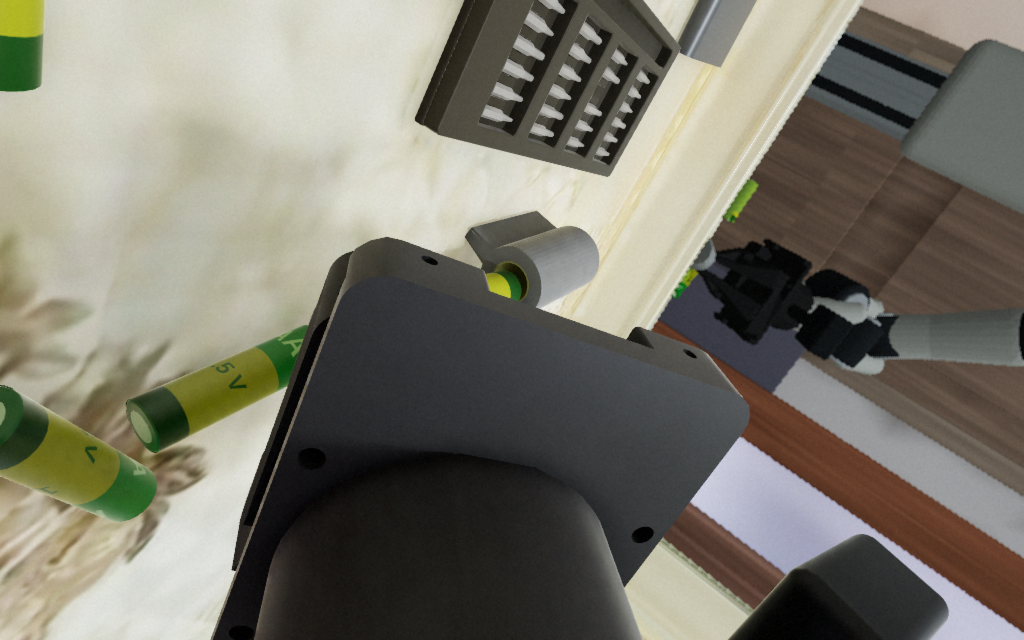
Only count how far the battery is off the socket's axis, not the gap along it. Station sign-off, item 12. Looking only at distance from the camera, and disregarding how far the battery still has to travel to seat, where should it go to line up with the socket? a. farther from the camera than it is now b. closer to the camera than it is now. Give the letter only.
b

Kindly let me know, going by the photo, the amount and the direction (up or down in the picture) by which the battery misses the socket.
Down, 2 mm

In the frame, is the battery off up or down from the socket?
down

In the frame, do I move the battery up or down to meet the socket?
up

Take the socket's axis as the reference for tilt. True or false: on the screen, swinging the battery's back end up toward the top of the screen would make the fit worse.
True

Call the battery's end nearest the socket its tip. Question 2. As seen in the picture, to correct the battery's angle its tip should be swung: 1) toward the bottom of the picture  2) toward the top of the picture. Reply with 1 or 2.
2

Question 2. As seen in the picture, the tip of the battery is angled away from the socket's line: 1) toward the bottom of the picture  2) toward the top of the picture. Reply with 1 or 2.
1
